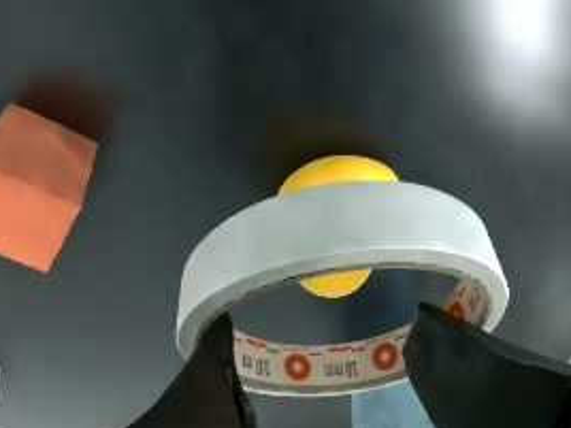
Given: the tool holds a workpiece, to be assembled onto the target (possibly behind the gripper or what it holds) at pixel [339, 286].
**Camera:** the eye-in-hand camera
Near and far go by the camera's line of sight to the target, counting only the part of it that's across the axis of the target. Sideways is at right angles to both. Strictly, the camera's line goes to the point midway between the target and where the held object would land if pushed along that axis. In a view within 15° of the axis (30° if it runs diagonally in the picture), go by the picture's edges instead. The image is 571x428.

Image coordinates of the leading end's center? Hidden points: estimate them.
(338, 290)

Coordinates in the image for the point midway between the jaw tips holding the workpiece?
(325, 332)

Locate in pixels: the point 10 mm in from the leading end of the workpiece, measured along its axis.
(342, 321)

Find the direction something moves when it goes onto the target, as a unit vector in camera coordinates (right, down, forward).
[0.01, -0.71, 0.70]

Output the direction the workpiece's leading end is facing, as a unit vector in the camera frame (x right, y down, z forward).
[0.06, -0.78, 0.62]

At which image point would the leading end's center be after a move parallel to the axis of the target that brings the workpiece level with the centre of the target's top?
(334, 274)

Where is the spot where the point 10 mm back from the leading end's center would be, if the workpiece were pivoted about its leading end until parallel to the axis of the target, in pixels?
(345, 319)

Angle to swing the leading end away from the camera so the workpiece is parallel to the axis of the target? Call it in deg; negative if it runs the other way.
+5

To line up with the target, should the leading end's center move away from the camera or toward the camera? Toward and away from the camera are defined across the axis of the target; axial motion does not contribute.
Away

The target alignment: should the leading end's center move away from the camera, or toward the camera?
Away
